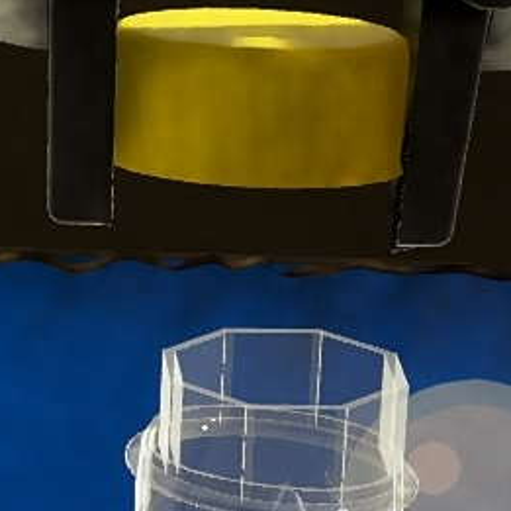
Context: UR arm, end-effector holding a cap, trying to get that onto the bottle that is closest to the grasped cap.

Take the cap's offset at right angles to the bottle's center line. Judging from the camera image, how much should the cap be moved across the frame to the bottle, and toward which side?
5.1 mm toward the right
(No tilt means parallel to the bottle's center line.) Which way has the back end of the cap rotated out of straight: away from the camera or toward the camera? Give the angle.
Away from the camera, 6°
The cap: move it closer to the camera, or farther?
Farther
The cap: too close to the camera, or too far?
Too close
